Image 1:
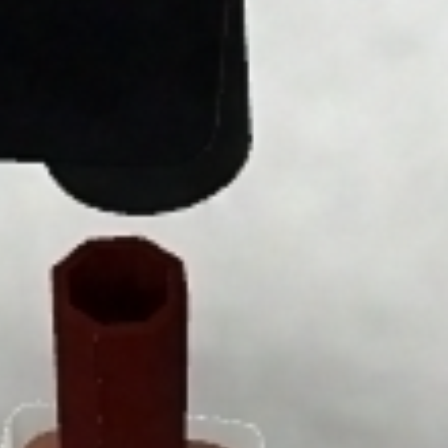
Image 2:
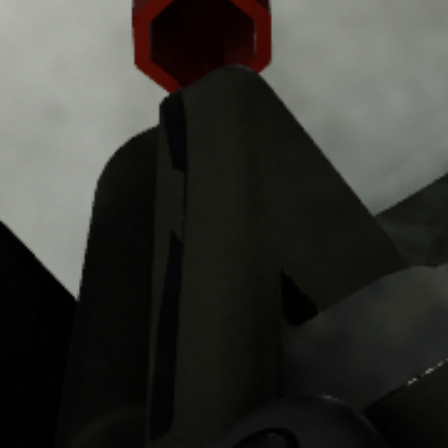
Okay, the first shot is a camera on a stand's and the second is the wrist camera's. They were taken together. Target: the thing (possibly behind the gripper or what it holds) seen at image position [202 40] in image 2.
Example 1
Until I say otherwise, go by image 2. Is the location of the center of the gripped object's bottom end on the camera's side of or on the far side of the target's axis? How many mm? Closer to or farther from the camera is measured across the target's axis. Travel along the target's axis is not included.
far side, 3.6 mm
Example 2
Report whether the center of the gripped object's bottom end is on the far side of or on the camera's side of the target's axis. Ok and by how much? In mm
far side, 3.6 mm
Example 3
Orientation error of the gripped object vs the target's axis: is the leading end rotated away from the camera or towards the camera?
away
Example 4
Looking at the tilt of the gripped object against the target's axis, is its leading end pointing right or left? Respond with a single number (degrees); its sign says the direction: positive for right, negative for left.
2.4
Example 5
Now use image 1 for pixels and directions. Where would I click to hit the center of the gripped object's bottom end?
(147, 145)
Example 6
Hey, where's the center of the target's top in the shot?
(119, 285)
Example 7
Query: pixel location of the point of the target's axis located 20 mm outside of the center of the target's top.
(117, 116)
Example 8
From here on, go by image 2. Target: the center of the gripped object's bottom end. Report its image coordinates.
(200, 208)
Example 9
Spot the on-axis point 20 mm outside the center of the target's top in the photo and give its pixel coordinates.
(203, 176)
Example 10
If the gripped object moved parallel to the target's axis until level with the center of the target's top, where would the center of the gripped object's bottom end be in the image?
(199, 75)
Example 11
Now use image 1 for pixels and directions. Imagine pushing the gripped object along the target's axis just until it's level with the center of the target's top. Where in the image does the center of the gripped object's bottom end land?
(147, 307)
